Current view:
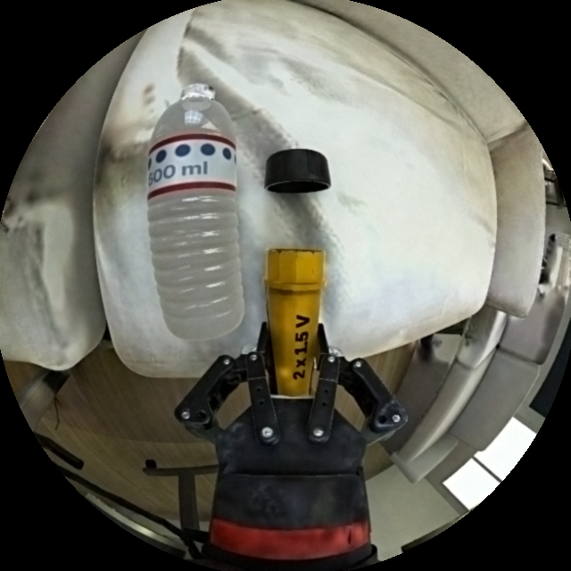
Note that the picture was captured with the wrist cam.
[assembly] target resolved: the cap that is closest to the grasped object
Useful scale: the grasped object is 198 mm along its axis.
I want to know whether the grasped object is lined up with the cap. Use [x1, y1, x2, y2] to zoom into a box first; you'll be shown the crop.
[120, 120, 450, 450]
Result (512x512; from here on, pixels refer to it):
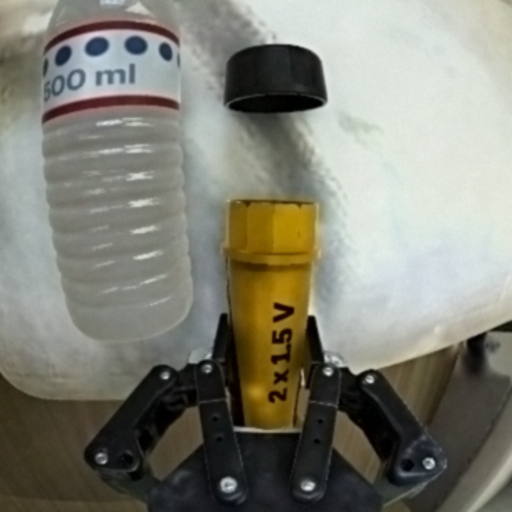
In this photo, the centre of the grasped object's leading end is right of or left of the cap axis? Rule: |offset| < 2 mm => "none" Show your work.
Leading end at (272, 201), cap at (275, 104)
Gap along the axis ≈ 49.0 mm
Pushed straight in, it lands at (268, 103)
Its miss has a component of 7.1 px left
Scale that way ≈ 2.03 px/mm
Offset = 7.1 / 2.03 = 3.5 mm
Final answer: left
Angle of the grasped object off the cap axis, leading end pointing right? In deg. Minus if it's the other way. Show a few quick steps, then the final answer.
Leading end at (272, 201)
50 mm back along its center line: (268, 297)
If it were straight, that would be at (275, 295)
The difference has a component of 6.5 px left
At about 1.88 px/mm, that's 6.5 / 1.88 = 3.5 mm
Its rear end leans asin(3.5 / 50) = 4° that way, so its leading end points right
Final answer: +4
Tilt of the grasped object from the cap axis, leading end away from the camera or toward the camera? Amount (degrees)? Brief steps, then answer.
Leading end at (272, 201)
50 mm back along its center line: (268, 297)
If it were straight, that would be at (275, 295)
The difference has a component of 2.5 px toward the camera
At about 0.75 px/mm, that's 2.5 / 0.75 = 3.3 mm
Its rear end leans asin(3.3 / 50) = 4° that way, so its leading end points away from the camera
Final answer: away, 4°
